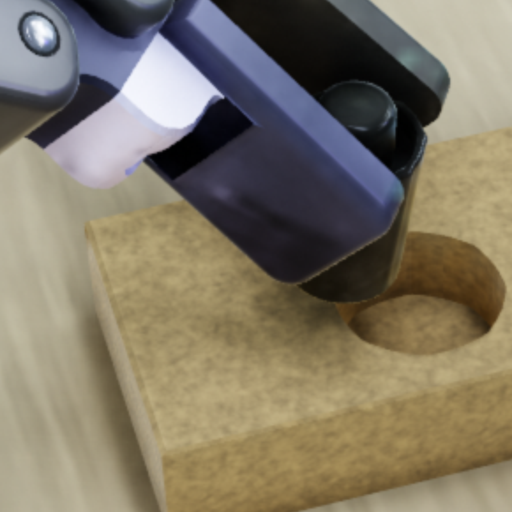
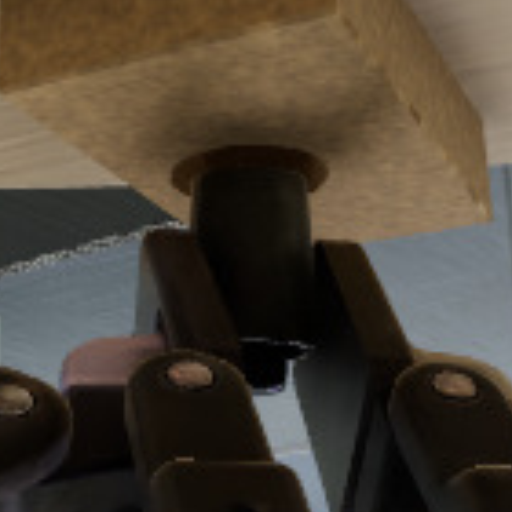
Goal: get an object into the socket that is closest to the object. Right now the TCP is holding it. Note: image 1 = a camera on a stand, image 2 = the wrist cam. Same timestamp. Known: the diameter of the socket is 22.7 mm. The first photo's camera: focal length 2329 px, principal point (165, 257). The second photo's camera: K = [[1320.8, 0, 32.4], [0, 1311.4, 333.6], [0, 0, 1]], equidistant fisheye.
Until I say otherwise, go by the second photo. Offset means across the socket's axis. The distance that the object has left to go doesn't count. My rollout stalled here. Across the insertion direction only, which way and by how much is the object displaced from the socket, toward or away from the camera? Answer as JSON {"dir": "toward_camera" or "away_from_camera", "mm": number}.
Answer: {"dir": "toward_camera", "mm": 10}
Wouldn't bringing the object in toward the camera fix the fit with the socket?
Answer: No
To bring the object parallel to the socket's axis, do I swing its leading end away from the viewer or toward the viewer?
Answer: away
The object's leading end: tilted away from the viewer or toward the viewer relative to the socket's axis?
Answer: toward
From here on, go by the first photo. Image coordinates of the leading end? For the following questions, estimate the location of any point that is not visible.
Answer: (341, 260)
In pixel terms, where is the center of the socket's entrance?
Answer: (419, 291)
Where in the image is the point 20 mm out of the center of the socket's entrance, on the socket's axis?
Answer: (420, 182)
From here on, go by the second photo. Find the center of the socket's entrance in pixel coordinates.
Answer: (249, 176)
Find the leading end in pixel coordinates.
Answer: (249, 182)
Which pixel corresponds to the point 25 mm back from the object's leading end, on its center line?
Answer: (249, 364)
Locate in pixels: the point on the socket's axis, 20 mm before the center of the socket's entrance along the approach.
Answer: (253, 309)
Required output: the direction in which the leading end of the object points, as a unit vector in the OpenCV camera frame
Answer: [0.04, -0.98, 0.18]
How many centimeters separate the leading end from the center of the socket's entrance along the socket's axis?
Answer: 0.5 cm
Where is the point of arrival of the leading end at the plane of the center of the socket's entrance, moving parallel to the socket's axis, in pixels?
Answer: (248, 147)
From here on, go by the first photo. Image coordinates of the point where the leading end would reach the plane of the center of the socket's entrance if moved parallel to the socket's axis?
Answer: (342, 287)
